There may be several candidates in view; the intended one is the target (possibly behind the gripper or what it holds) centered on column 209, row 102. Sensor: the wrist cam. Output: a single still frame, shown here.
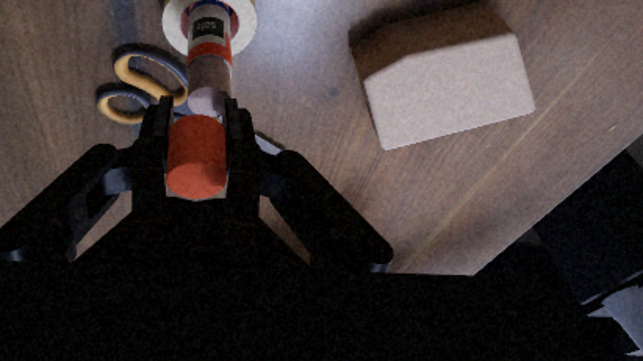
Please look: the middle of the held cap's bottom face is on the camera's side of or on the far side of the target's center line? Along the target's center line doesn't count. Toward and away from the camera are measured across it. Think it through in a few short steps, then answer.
Leading end at (197, 133), target at (209, 102)
Gap along the axis ≈ 24.6 mm
Pushed straight on, it lands at (198, 98)
Its miss has a component of 4.2 px towards the camera
Scale that way ≈ 1.29 px/mm
Offset = 4.2 / 1.29 = 3.3 mm
Answer: camera's side

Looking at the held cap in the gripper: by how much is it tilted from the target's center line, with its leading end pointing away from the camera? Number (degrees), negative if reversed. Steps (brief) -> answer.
If it were straight, the held cap would be seen about 51° from end-on
It's seen about 46° from end-on
Its rear end leans 51 - 46 = 5° towards the camera, so its leading end points away from the camera
Answer: 5

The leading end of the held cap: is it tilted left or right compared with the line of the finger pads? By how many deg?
0°

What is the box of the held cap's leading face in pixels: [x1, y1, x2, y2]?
[170, 114, 224, 152]

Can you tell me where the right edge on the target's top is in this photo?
(231, 102)

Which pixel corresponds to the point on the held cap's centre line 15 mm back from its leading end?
(196, 157)

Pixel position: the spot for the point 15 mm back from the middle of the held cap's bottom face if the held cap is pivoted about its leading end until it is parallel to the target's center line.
(196, 159)

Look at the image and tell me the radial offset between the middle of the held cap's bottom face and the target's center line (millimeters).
6.7
